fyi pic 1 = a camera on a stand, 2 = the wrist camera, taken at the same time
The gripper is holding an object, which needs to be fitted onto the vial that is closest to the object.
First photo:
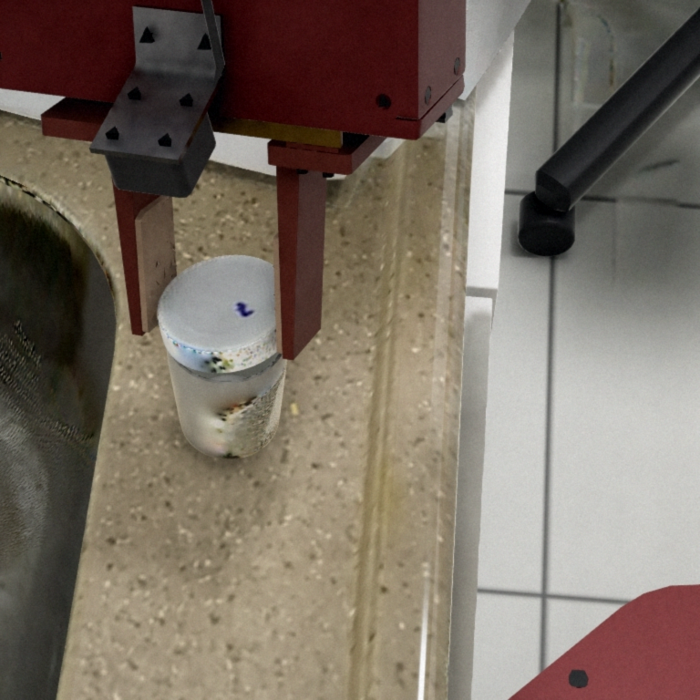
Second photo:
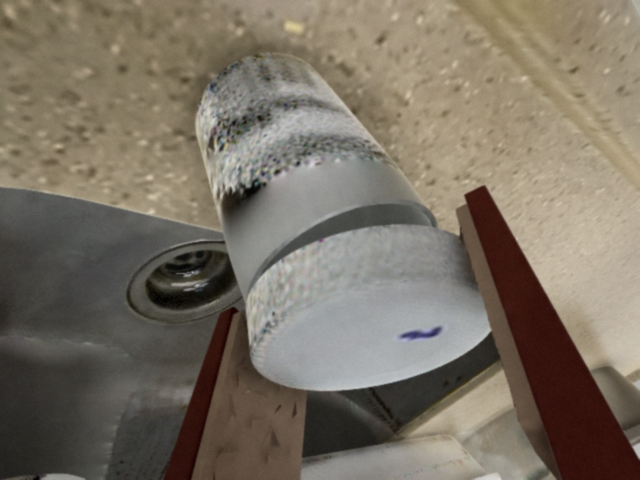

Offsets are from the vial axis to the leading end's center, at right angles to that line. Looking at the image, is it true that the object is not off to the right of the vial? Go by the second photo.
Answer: No

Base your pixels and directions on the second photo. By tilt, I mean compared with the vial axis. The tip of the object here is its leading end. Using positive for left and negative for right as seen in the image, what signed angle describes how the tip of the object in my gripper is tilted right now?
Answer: -13°

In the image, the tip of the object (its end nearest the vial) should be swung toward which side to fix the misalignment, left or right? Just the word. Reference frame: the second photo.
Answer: left
